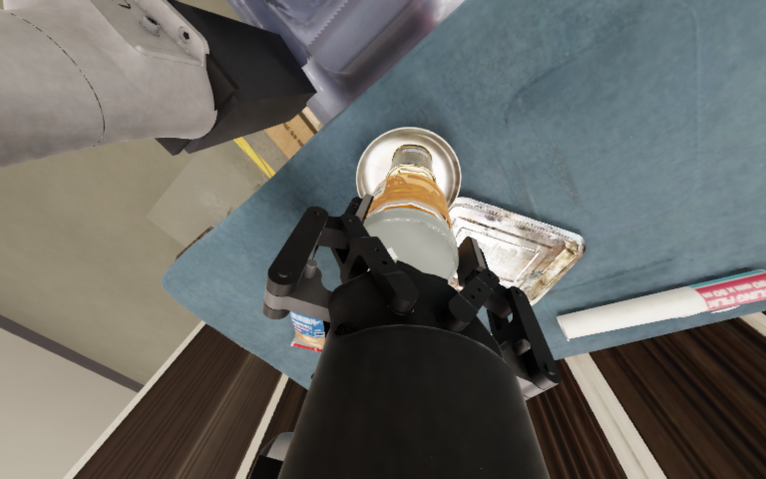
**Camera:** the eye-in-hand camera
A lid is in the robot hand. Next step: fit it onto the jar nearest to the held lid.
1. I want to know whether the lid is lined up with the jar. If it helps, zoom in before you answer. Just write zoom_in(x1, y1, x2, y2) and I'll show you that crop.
zoom_in(330, 180, 480, 330)
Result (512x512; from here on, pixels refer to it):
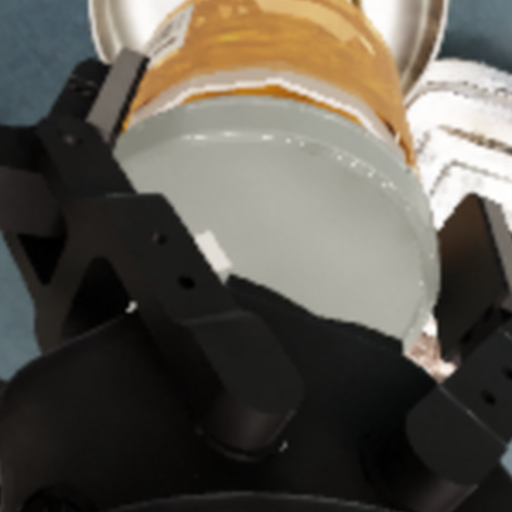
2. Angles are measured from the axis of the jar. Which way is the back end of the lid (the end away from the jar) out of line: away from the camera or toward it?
Away from the camera
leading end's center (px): [250, 247]
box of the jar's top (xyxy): [104, 80, 411, 334]
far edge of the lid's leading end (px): [242, 364]
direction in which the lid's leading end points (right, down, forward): [0.14, -0.62, 0.77]
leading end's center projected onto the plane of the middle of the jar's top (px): [252, 220]
